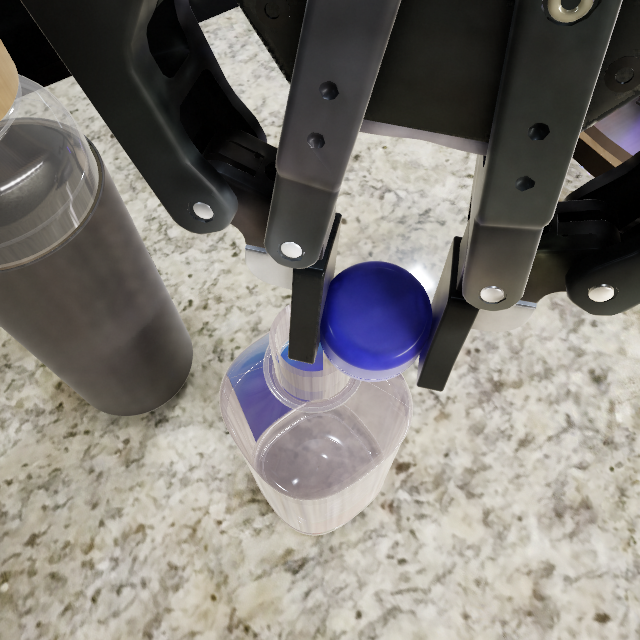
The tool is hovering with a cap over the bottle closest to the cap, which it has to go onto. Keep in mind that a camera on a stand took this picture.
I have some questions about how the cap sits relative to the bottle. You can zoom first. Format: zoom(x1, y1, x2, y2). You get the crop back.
zoom(190, 180, 490, 480)
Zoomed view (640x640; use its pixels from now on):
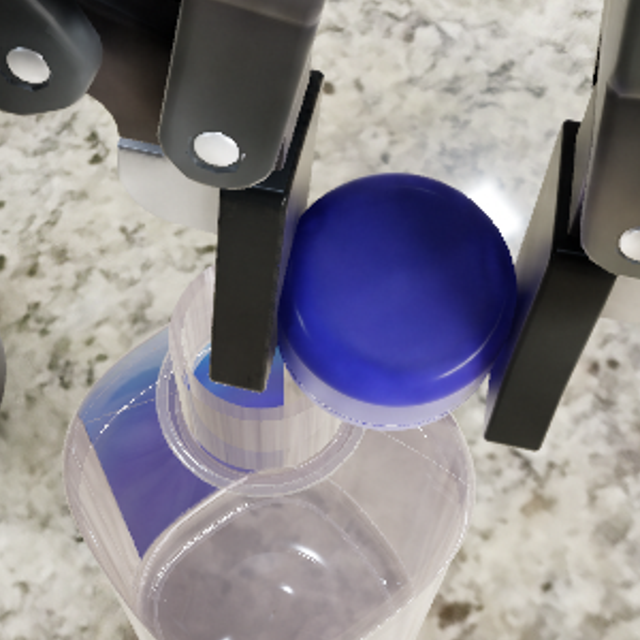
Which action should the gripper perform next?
Tilt the cap's tail end 13 degrees away from the camera, pivoting on its leading end. Shift the cap 16.7 mm left and 1.4 mm toward the camera. Then push it straight on.
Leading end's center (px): (387, 318)
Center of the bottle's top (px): (261, 334)
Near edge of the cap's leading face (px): (381, 430)
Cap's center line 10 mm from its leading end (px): (392, 300)
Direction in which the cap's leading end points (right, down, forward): [0.03, 0.24, 0.97]
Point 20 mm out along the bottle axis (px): (258, 264)
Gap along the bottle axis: 4.2 mm
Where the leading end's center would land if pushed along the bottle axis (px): (385, 332)
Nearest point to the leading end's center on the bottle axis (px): (260, 320)
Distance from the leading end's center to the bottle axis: 16.7 mm
